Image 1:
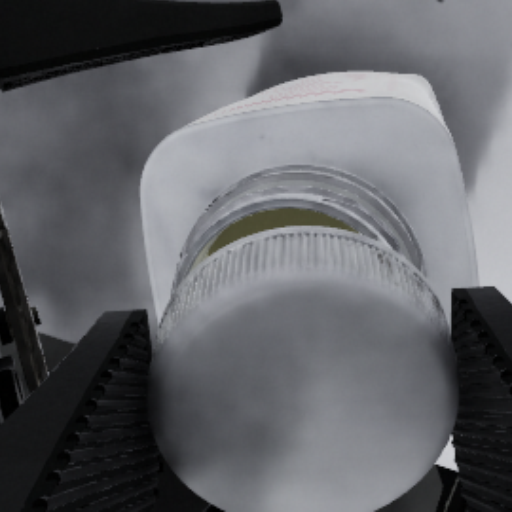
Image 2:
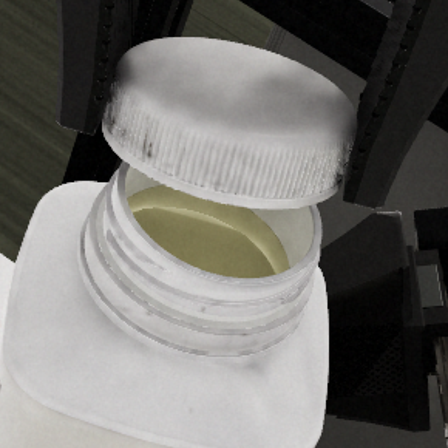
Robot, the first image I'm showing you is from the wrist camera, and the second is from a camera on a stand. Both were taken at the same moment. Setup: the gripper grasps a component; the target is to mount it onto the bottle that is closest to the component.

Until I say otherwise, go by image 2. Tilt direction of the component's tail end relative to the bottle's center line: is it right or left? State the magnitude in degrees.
left, 7 deg
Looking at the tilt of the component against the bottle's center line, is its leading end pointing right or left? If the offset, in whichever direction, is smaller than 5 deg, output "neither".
right
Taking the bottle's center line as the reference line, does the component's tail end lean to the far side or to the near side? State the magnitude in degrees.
far side, 14 deg
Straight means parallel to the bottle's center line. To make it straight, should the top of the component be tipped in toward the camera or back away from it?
It should be tipped 14 degrees in toward the camera.
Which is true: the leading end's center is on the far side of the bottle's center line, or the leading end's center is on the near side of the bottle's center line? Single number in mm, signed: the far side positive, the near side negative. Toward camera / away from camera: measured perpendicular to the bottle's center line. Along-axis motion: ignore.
2.2
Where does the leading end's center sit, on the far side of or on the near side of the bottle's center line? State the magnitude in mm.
far side, 2.2 mm
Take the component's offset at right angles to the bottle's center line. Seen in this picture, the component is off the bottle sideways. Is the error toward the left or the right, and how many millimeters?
Toward the left, 3.2 mm
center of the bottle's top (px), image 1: x=290, y=318
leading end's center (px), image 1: x=304, y=356
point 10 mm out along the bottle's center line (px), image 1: x=280, y=341
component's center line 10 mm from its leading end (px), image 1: x=305, y=404
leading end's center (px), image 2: x=222, y=148
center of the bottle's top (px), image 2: x=221, y=203
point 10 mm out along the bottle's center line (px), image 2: x=239, y=159
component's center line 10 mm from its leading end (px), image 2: x=237, y=92
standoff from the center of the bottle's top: 8.9 mm
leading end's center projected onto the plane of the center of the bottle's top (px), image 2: x=206, y=187
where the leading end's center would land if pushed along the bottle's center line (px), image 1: x=311, y=334
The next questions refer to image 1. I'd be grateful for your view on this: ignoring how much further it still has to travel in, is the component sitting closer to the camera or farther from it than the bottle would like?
farther
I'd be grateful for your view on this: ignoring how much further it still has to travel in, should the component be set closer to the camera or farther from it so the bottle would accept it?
closer
